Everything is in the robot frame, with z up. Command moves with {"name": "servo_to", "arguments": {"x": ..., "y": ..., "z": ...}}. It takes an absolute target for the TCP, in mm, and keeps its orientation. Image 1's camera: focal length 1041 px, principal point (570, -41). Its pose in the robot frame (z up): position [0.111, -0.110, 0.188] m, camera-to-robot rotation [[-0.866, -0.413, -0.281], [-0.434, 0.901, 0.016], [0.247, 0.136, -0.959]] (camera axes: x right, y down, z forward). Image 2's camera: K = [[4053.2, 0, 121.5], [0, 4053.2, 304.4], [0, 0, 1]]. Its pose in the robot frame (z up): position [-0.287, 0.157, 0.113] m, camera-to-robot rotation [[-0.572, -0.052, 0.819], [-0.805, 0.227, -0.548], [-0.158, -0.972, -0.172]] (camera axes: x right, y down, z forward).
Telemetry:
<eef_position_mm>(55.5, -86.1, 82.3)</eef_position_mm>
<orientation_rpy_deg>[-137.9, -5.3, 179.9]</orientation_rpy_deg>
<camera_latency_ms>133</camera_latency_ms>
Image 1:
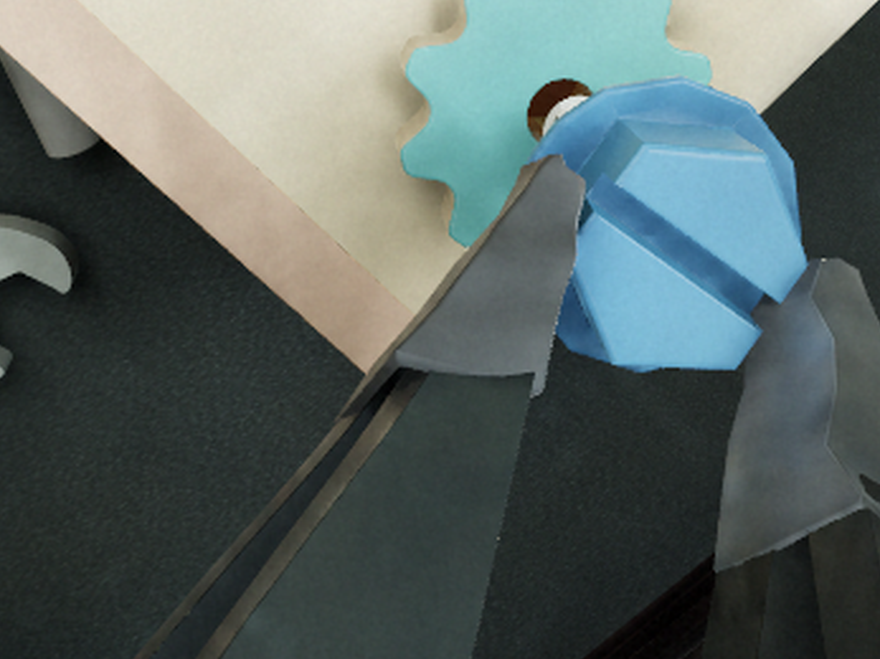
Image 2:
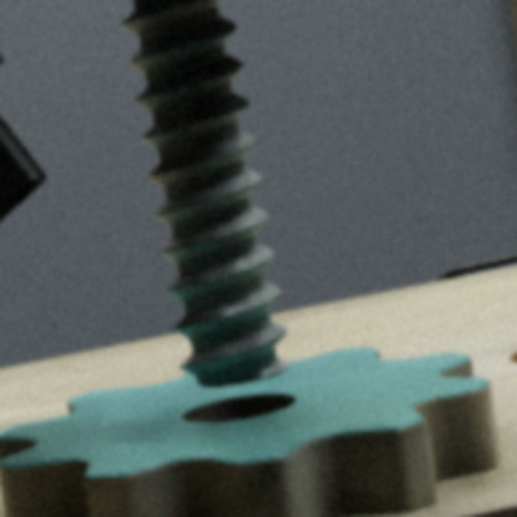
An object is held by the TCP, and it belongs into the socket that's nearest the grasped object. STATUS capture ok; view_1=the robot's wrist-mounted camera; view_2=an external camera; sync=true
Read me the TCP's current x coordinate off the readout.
55.5
